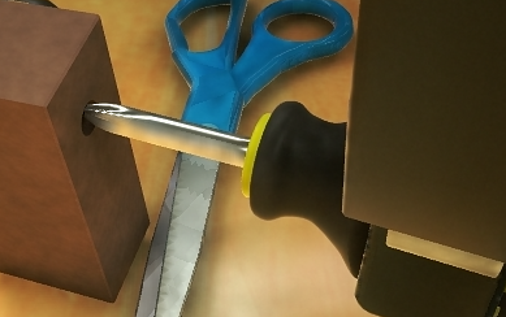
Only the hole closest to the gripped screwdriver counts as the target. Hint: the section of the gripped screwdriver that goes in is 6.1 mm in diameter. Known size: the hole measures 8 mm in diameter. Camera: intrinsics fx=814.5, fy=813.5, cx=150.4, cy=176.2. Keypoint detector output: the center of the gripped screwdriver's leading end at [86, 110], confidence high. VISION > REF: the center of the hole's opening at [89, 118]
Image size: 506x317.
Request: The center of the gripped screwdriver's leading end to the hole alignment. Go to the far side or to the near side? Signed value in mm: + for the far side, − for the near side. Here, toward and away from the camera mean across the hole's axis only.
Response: 4.6

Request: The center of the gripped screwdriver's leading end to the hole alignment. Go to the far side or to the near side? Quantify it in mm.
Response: 4.6 mm to the far side

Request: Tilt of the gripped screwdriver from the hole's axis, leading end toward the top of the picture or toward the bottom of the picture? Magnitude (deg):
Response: 4° up

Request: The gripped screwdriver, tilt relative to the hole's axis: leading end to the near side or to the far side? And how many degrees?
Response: 1° to the near side

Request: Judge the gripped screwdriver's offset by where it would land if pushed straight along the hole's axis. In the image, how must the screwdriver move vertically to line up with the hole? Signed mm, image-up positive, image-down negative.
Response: -1.4 mm

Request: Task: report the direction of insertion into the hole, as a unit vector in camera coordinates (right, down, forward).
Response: [-0.92, -0.20, 0.32]

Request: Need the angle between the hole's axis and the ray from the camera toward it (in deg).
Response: 66

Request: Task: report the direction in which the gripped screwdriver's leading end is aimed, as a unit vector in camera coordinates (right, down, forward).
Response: [-0.92, -0.26, 0.30]

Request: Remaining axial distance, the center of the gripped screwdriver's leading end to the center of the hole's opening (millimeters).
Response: 0.9 mm

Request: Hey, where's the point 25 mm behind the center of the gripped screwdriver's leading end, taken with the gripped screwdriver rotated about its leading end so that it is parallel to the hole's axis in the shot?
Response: [199, 133]

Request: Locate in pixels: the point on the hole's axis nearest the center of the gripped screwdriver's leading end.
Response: [93, 118]

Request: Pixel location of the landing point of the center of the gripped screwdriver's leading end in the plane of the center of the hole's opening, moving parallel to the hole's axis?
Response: [82, 110]

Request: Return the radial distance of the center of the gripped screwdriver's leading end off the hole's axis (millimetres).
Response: 4.8
